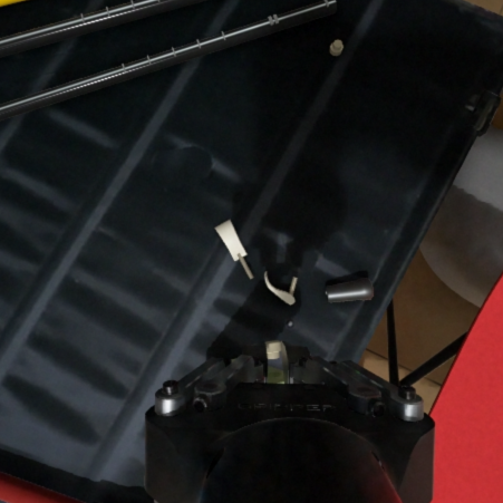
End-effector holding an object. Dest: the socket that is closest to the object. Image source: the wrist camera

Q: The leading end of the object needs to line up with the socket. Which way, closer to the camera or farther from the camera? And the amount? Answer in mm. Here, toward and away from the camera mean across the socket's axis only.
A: Can't tell exactly from this view: somewhere between 1.0 mm farther and 14.0 mm farther. I'd look again from closer, or from another side.

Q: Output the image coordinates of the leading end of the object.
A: (273, 357)

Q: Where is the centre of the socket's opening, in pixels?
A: (271, 375)

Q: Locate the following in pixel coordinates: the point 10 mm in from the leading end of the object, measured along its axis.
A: (271, 341)

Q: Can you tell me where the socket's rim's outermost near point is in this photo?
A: (272, 377)

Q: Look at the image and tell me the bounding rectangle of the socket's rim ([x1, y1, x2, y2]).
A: [261, 372, 282, 377]

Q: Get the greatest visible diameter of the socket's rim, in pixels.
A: 20

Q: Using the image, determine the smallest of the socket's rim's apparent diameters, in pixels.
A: 5

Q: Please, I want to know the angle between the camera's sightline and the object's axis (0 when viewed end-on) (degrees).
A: 81

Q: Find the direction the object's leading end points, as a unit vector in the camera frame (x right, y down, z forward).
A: [0.11, 0.98, -0.15]

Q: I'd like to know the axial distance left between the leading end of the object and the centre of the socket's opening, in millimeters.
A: 12.3

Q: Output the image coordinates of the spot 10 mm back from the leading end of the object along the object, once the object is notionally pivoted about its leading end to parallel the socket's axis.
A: (271, 342)

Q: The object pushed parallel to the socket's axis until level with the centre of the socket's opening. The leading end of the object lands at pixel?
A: (276, 377)
